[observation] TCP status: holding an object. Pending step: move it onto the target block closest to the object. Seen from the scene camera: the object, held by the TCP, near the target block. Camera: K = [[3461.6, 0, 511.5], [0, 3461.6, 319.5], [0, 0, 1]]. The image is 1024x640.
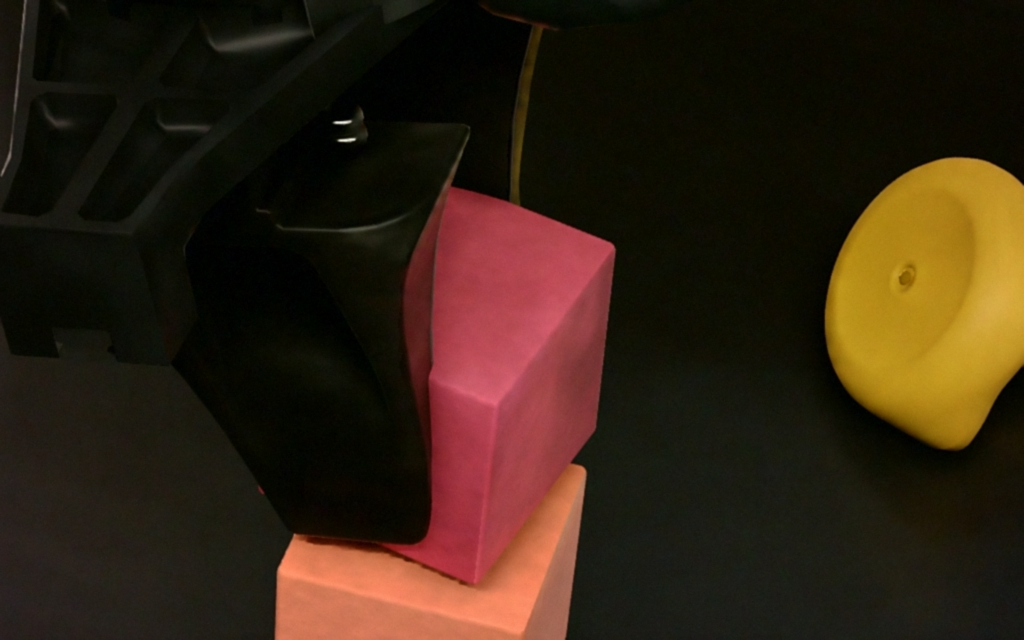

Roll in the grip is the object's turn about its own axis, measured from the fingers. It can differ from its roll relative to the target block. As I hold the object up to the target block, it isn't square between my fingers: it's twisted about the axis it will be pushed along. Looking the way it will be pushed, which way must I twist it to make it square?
Counterclockwise

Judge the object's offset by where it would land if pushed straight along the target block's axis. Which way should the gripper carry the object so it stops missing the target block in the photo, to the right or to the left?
It should carry it to the right.

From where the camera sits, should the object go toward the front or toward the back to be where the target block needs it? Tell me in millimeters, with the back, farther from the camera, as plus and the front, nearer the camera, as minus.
-8.2 mm

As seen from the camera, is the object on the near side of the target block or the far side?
far

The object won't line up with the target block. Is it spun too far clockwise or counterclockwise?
It's spun 13° too far clockwise.

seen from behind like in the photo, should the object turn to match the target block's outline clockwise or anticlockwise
anticlockwise

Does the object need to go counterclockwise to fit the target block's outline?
Yes
